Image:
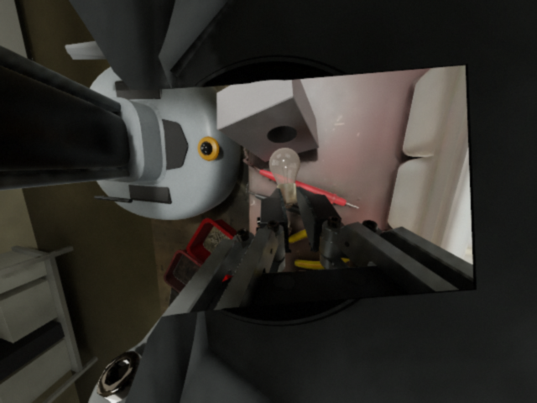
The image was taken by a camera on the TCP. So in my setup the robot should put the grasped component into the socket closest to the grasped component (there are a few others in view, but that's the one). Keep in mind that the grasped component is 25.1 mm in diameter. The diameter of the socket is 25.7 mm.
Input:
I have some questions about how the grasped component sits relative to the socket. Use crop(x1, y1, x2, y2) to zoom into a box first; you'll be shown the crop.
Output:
crop(220, 70, 380, 230)
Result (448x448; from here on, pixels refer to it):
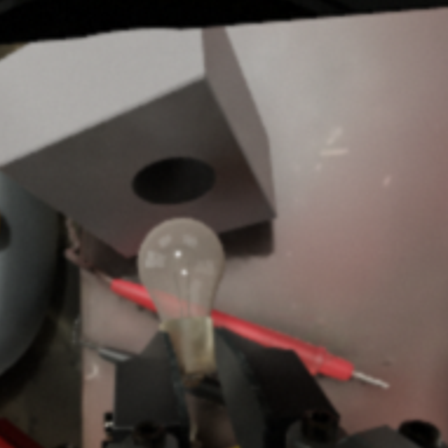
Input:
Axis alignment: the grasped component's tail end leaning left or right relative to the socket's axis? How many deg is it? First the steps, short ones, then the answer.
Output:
Leading end at (177, 220)
30 mm back along its center line: (186, 323)
If it were straight, that would be at (184, 320)
The difference has a component of 1.9 px right
At about 3.53 px/mm, that's 1.9 / 3.53 = 0.5 mm
Its tail end leans asin(0.5 / 30) = 1° that way, so its leading end points left
Answer: Right, 1 degree
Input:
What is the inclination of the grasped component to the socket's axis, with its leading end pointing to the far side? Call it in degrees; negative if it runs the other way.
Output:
-8
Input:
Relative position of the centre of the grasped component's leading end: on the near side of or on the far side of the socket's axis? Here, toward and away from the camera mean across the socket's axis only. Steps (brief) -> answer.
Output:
Leading end at (177, 220), socket at (173, 183)
Gap along the axis ≈ 15.0 mm
Pushed straight in, it lands at (173, 173)
Its miss has a component of 9.3 px to the near side
Scale that way ≈ 1.85 px/mm
Offset = 9.3 / 1.85 = 5.0 mm
Answer: Near side
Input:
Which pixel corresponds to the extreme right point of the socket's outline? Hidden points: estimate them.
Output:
(216, 178)
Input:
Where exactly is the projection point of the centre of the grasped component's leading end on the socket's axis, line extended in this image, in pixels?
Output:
(177, 228)
